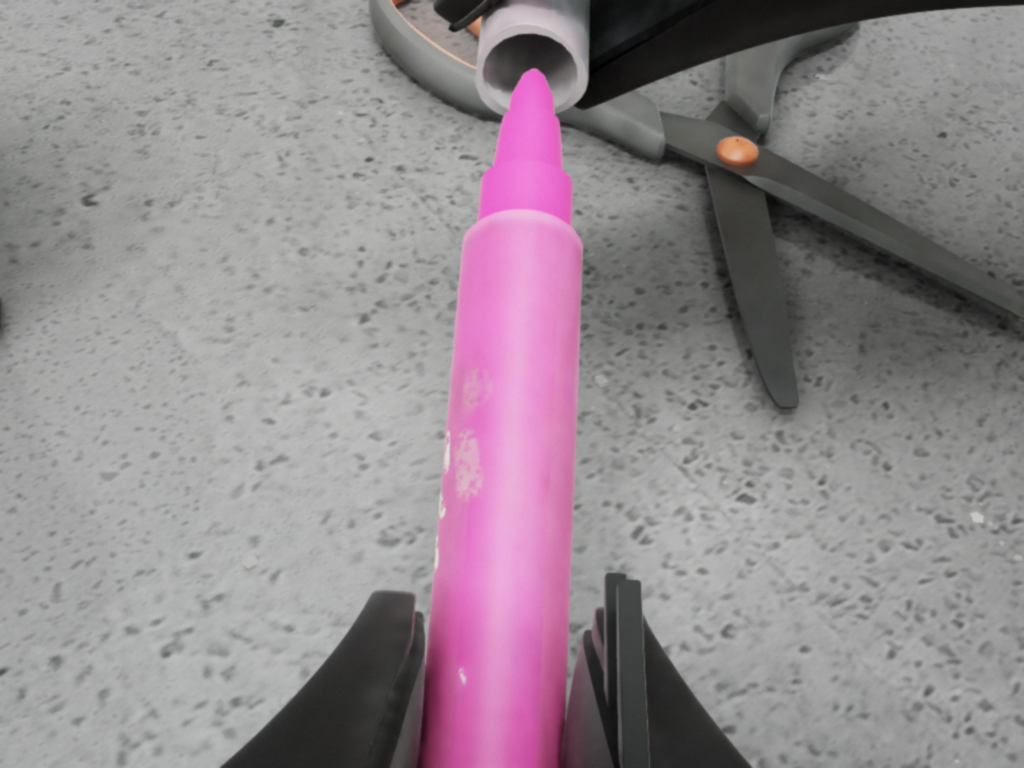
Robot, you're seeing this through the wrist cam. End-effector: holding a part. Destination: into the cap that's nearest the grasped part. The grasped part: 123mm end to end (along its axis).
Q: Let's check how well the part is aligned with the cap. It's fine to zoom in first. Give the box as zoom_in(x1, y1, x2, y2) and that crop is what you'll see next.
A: zoom_in(370, 30, 660, 320)
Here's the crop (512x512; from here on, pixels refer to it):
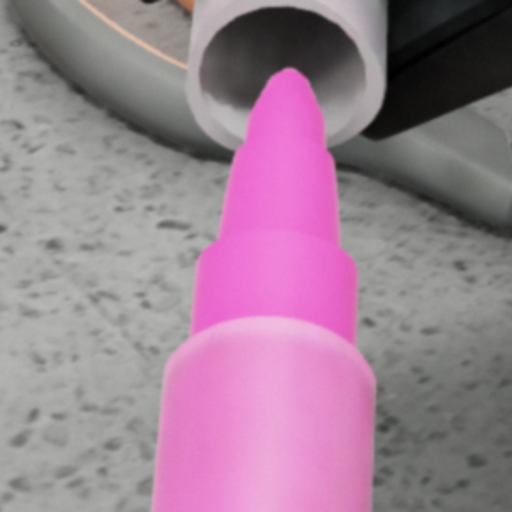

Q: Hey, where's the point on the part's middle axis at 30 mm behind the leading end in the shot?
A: (267, 434)

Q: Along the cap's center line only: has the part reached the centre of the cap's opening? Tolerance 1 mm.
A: yes

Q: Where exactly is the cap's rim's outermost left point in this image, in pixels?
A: (198, 74)

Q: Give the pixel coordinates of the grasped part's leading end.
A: (289, 72)

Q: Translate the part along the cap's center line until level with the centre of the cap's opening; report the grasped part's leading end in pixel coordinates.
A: (289, 69)

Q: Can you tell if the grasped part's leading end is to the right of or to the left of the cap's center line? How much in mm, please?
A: right, 0.5 mm

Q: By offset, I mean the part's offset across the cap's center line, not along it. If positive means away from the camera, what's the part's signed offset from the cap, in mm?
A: -0.9 mm

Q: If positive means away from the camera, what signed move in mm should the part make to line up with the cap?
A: +0.9 mm

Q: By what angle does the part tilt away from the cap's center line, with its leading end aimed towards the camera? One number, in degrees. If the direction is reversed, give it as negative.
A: 19.0

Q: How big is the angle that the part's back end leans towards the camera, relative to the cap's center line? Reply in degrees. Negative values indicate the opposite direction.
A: -19.0

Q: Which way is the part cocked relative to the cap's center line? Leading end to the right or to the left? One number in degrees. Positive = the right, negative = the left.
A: 0.1

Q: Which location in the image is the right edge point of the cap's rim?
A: (367, 84)

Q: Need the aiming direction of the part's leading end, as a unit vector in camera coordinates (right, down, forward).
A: [0.06, -0.93, 0.37]

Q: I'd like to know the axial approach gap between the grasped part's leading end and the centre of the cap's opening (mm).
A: 0.5 mm

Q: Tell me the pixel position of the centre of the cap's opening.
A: (282, 79)
